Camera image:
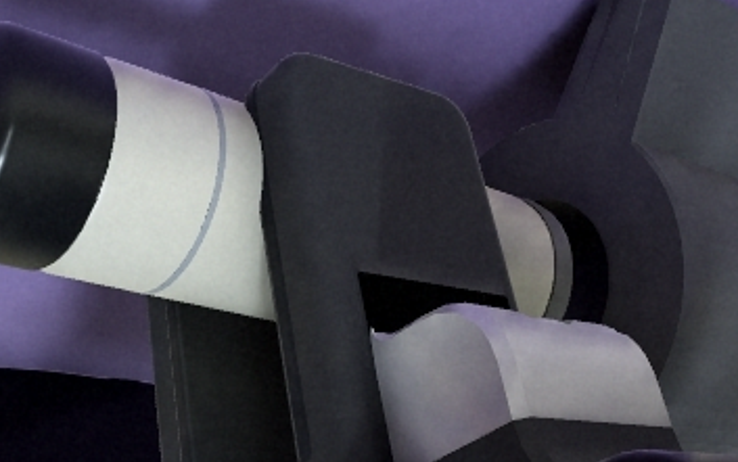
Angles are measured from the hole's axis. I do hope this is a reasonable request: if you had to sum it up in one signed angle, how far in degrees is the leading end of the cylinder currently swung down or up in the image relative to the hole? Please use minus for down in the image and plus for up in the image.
-3°
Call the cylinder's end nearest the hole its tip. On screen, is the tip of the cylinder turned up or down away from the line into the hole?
down
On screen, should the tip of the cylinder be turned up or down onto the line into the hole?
up
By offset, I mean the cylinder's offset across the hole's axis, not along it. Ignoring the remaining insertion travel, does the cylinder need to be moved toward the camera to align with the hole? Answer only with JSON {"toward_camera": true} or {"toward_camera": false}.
{"toward_camera": false}
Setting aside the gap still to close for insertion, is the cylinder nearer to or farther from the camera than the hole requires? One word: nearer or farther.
nearer
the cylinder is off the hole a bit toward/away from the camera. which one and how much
toward, 2.7 mm
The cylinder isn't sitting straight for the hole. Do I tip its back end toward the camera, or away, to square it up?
Toward
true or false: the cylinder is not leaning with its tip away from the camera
true
